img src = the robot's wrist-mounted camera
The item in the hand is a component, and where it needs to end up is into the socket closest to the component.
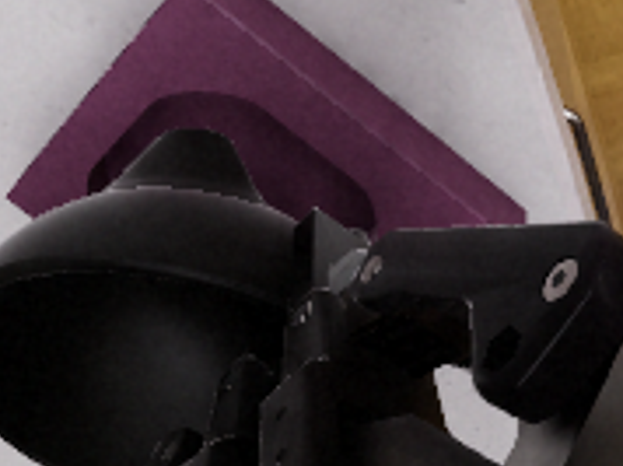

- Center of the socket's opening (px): (225, 219)
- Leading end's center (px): (217, 244)
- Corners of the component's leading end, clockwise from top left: (56, 233), (189, 105), (394, 248), (239, 347)
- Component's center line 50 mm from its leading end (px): (180, 382)
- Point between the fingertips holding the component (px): (321, 258)
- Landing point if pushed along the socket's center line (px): (230, 212)
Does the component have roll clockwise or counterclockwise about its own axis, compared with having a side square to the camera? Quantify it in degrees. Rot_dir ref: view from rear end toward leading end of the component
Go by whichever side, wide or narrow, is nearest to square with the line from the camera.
Clockwise, 27 degrees
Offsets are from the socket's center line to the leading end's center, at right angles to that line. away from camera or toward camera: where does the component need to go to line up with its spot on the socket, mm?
away from camera, 3.4 mm
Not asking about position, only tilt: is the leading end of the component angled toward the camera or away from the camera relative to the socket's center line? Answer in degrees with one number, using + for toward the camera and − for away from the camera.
3
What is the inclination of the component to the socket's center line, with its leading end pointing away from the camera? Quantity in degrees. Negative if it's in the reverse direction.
-3
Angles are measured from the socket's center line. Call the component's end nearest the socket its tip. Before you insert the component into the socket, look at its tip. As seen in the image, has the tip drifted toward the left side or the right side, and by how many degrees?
The left side, 6 degrees
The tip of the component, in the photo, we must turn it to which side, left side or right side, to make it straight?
right
